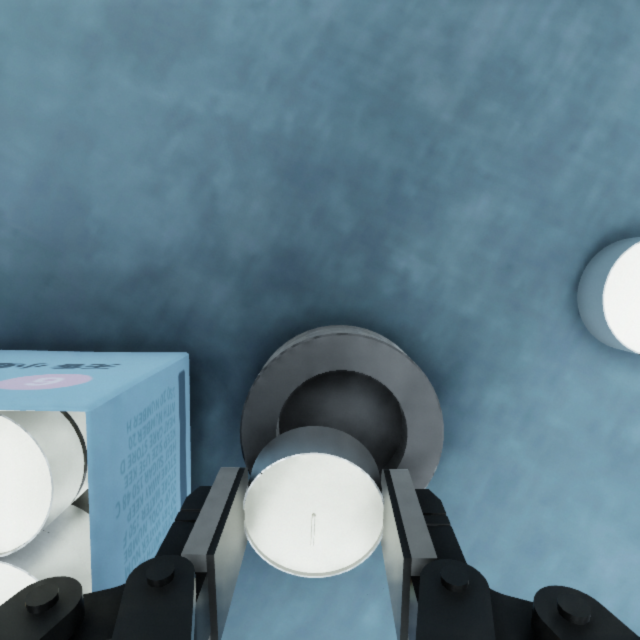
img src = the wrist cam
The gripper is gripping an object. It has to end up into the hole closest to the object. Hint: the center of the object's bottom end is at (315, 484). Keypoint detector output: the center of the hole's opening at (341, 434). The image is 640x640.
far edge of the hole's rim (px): (343, 497)
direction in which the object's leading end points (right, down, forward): [0.02, -0.25, 0.97]
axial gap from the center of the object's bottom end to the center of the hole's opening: 6 mm
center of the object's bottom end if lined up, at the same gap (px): (342, 441)
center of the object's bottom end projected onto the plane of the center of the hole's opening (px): (315, 475)

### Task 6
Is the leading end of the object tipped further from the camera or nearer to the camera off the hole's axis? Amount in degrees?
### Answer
nearer, 8.7 degrees

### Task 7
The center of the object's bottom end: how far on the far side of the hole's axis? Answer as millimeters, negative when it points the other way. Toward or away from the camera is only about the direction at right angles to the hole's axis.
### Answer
13
